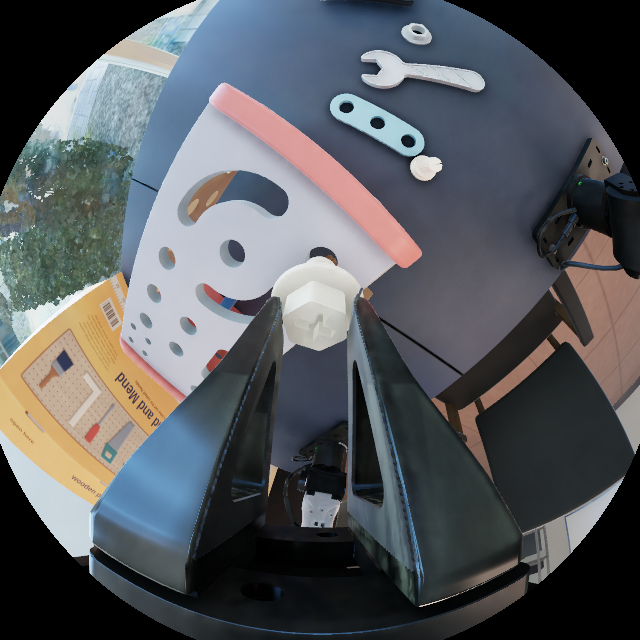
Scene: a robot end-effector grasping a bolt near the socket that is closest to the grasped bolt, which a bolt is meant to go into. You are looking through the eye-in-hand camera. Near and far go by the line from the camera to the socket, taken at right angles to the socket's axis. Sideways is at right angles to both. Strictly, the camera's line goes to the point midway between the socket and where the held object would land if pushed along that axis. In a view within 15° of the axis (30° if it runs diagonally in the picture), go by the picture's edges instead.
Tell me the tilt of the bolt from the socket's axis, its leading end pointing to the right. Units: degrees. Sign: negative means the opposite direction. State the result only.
-12
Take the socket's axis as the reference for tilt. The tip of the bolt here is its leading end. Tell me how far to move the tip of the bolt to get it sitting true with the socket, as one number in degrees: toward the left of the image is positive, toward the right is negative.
-12°
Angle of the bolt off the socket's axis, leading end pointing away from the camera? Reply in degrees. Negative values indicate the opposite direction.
-5
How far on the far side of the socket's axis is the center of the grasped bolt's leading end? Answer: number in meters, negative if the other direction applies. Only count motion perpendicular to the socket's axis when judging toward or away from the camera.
0.0003
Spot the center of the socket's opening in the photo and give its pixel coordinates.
(321, 262)
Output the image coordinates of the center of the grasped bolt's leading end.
(319, 268)
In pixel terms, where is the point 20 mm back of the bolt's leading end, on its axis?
(316, 294)
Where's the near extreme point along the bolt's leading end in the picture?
(326, 256)
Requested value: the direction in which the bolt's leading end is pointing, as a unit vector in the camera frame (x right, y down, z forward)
[0.04, -0.67, 0.74]
